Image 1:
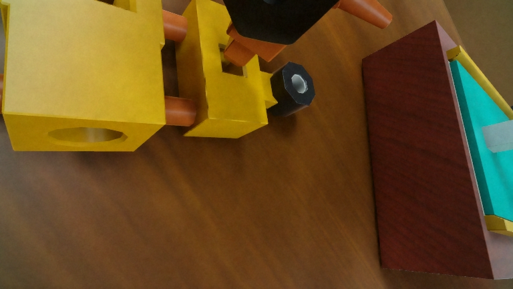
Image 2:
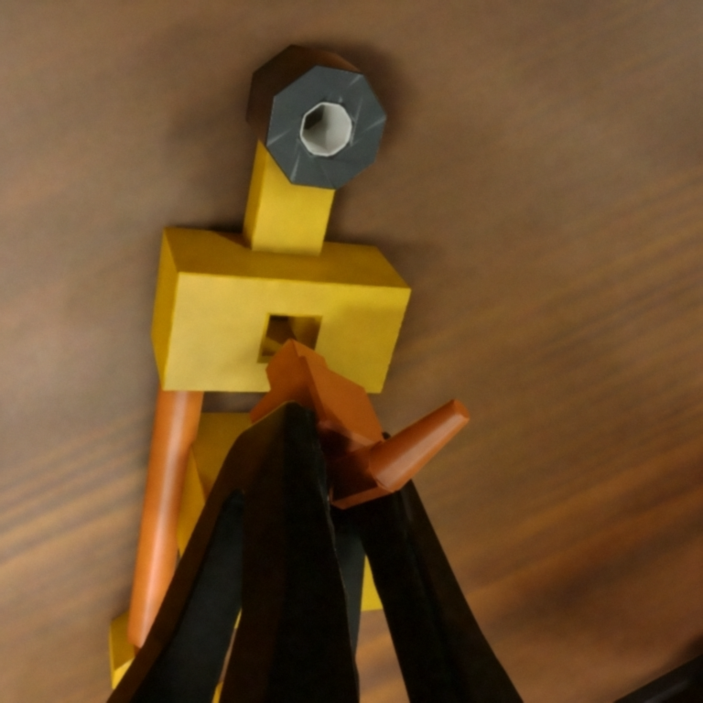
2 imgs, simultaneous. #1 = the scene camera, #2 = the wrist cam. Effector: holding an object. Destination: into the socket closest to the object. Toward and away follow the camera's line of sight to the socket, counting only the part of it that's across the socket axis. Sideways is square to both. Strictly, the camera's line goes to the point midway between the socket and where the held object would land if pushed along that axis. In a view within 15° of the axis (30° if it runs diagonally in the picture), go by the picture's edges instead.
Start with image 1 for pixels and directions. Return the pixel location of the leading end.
(232, 56)

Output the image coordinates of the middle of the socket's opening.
(233, 60)

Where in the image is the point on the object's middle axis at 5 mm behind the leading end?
(240, 47)

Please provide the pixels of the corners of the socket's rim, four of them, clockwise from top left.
(219, 44), (242, 51), (246, 76), (222, 70)

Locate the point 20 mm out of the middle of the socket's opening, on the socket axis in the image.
(270, 27)

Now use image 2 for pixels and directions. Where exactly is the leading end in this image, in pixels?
(291, 354)

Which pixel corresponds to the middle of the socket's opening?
(289, 339)

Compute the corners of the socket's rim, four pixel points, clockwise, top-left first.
(269, 315), (319, 318), (308, 361), (260, 360)

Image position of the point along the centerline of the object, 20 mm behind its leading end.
(315, 427)

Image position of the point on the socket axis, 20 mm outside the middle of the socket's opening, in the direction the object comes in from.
(320, 401)

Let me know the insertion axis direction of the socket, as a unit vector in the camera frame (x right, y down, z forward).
[-0.31, -0.52, 0.79]

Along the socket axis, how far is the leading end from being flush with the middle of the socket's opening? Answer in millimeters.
2 mm

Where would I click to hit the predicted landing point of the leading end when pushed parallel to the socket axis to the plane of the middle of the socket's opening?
(288, 347)

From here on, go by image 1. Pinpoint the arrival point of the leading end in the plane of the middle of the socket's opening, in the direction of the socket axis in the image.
(229, 59)

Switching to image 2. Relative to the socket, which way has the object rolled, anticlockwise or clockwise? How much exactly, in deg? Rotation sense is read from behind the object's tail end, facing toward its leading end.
26° clockwise

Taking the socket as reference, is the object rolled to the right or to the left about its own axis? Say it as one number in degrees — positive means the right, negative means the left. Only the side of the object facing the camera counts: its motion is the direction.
26

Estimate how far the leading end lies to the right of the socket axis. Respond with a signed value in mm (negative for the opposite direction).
-1

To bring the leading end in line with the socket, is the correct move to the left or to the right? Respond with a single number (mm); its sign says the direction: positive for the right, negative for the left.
1

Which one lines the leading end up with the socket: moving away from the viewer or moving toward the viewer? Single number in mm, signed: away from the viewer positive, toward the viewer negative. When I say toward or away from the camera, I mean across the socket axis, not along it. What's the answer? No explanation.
-2

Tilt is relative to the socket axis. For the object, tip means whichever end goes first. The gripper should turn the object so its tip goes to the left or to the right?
So the tip goes to the left.

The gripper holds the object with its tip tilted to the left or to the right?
The tip is tilted to the right.

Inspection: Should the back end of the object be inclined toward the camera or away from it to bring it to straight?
The back end should be inclined 3° toward the camera.

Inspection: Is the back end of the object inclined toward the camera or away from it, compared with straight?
The back end is inclined 3° away from the camera.
